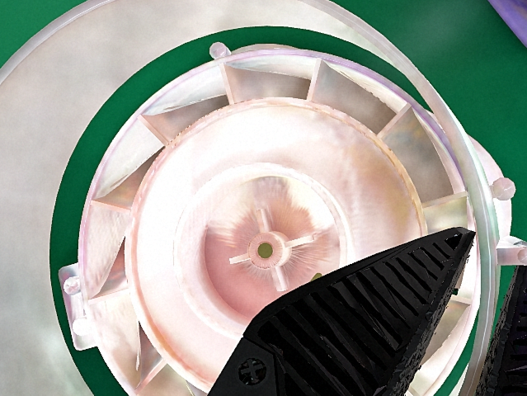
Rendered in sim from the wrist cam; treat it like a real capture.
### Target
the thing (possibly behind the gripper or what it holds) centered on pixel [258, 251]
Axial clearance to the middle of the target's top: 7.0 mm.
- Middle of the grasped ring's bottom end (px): (254, 250)
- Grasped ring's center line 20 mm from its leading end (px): (229, 255)
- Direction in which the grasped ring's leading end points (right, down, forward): [0.21, 0.08, 0.97]
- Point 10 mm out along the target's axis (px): (249, 252)
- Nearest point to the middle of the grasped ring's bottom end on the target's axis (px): (252, 252)
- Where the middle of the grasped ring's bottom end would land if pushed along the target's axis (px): (260, 250)
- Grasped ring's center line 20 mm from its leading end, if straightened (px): (235, 253)

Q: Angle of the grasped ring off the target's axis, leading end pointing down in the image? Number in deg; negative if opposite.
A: -1

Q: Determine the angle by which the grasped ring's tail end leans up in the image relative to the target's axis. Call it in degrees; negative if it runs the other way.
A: -1

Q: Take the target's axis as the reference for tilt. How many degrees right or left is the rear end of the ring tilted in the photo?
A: 4° left.

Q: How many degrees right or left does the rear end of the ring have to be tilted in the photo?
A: 4° right.

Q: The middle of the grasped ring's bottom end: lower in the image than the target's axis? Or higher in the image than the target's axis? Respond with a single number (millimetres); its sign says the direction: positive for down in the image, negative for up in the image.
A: -0.4
